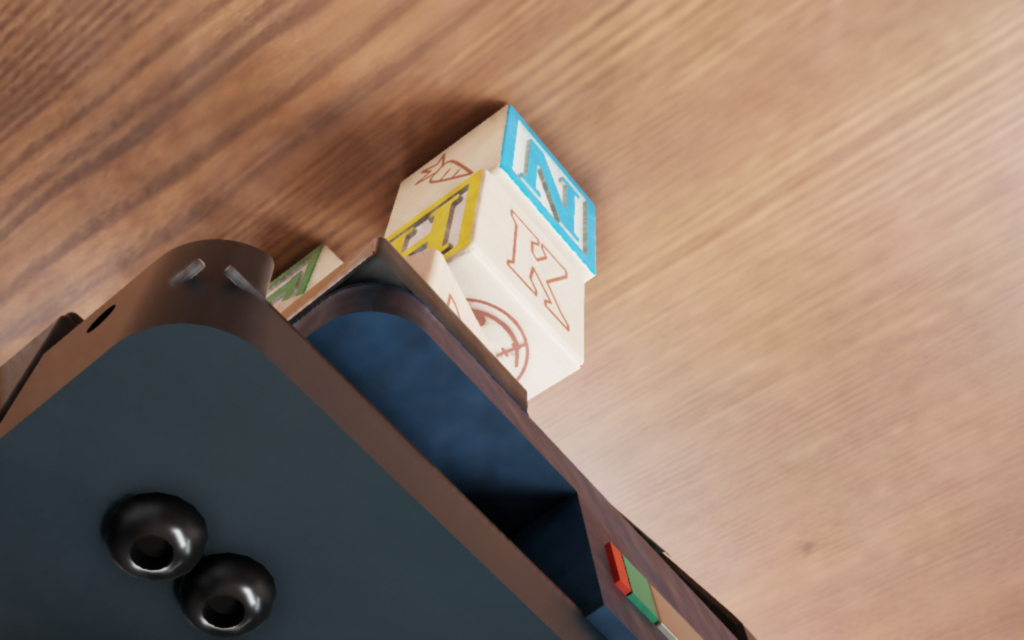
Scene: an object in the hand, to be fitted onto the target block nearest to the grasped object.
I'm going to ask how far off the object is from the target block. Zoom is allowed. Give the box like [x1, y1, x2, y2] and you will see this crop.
[60, 70, 630, 640]
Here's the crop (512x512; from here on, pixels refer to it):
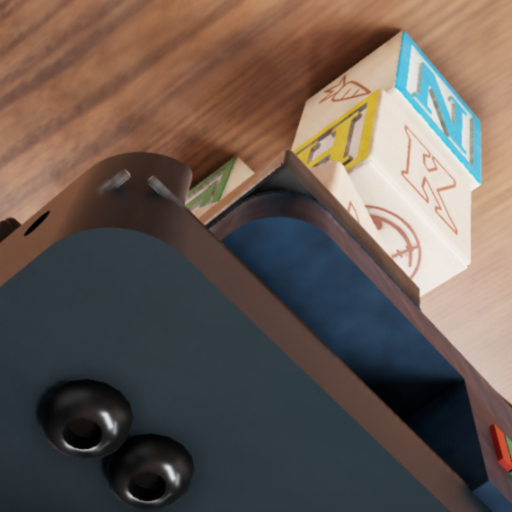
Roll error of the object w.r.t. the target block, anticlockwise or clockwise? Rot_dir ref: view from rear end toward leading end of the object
Clockwise
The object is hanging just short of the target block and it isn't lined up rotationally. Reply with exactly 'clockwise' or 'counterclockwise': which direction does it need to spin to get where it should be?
counterclockwise
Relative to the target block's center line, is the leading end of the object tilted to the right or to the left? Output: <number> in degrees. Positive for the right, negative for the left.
0.8
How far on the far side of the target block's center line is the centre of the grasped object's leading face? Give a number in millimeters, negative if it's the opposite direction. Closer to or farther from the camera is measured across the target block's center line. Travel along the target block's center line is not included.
-2
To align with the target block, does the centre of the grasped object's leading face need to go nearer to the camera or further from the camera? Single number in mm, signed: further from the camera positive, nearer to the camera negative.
2
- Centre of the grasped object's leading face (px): [301, 249]
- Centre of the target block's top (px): [361, 253]
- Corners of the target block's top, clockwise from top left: [249, 238], [369, 155], [472, 267], [354, 339]
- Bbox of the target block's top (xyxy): [249, 155, 472, 339]
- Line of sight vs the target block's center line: 35.2°
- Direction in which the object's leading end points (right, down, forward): [0.07, -0.54, 0.84]
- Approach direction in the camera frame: [0.06, -0.55, 0.84]
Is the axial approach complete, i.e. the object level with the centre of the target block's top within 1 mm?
No
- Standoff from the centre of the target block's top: 6 mm
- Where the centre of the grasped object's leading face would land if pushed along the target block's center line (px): [306, 231]
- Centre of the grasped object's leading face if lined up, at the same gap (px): [358, 271]
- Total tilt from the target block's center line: 0.8°
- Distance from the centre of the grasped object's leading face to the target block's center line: 11 mm
